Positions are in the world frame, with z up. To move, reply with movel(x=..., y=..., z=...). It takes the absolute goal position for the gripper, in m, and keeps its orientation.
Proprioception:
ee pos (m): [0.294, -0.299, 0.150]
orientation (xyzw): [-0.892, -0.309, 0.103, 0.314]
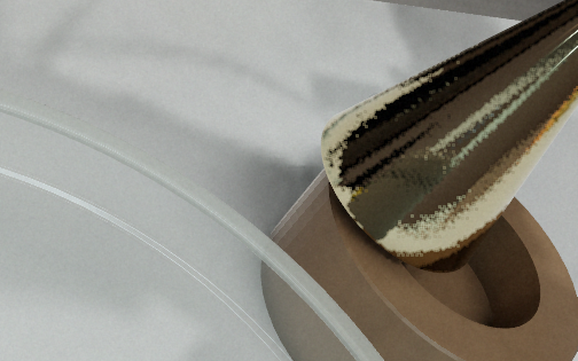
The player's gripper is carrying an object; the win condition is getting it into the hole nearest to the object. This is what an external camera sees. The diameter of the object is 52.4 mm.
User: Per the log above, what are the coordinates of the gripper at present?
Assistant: [0.294, -0.299, 0.150]
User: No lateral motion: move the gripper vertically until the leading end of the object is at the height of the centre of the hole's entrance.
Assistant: movel(x=0.294, y=-0.299, z=0.147)
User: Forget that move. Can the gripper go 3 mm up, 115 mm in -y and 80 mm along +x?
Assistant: movel(x=0.374, y=-0.414, z=0.153)
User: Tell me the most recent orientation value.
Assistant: [-0.892, -0.309, 0.103, 0.314]
